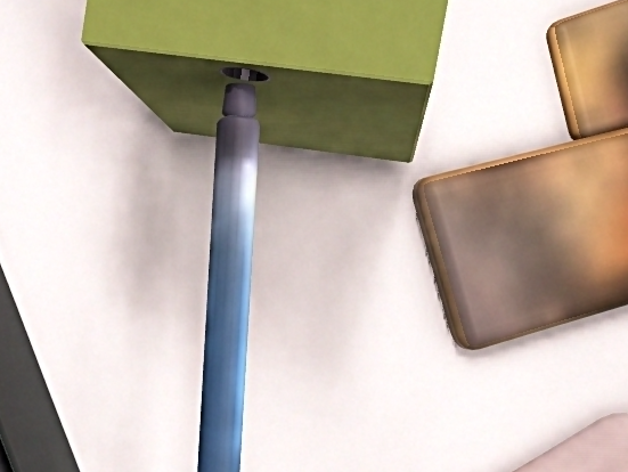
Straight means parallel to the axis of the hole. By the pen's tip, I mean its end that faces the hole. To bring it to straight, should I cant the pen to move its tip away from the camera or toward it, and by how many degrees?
Tip toward the camera, 4°
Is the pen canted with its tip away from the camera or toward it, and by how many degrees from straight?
Tip away from the camera, 4°
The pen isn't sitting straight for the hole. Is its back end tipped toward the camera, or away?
Toward
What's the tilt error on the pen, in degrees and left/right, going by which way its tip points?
6° left
